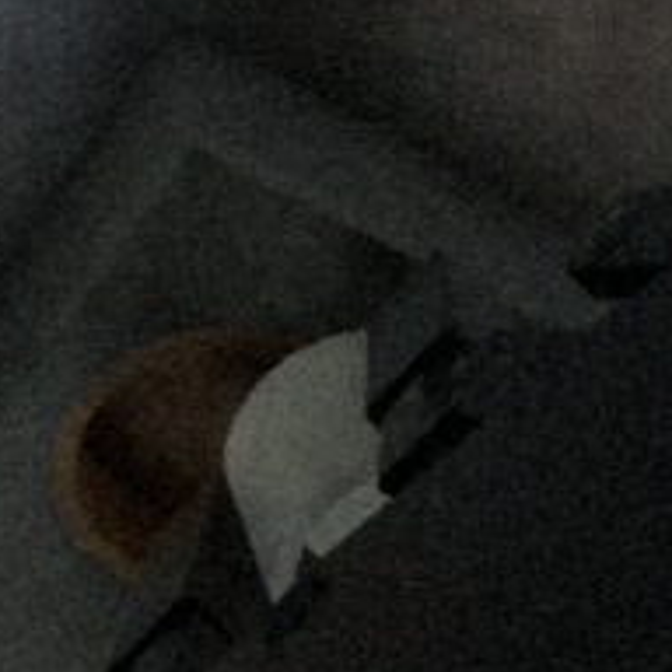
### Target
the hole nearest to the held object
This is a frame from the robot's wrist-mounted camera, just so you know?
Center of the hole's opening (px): [220, 465]
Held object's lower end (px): [347, 433]
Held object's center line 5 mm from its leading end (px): [368, 476]
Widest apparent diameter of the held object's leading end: 260 px
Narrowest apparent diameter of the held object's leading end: 202 px
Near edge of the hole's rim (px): [195, 347]
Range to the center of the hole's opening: 13.6 cm
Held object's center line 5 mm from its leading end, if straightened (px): [358, 479]
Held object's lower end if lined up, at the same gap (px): [224, 494]
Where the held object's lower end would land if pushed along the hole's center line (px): [340, 405]

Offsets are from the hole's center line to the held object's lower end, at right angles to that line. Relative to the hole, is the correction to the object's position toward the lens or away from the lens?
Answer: Away from the lens

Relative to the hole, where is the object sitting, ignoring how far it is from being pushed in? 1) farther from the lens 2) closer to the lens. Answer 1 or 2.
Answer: 2

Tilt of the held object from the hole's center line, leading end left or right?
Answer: Left

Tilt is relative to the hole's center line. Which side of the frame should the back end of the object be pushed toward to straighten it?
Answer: Left
